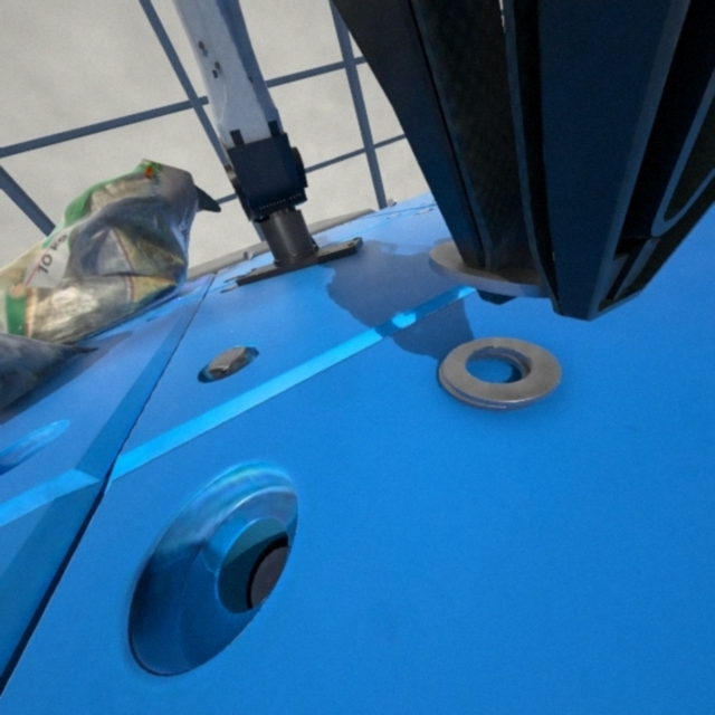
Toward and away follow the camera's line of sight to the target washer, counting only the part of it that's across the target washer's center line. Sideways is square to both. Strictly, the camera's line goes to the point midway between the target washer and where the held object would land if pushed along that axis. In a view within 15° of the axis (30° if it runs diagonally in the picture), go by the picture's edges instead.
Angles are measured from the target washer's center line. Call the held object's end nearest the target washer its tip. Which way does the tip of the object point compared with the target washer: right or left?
Left

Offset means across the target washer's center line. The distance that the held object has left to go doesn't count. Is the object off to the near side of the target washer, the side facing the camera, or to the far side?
near

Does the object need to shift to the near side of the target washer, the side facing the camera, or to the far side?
far

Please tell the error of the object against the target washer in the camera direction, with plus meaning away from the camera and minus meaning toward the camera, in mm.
-7.5 mm
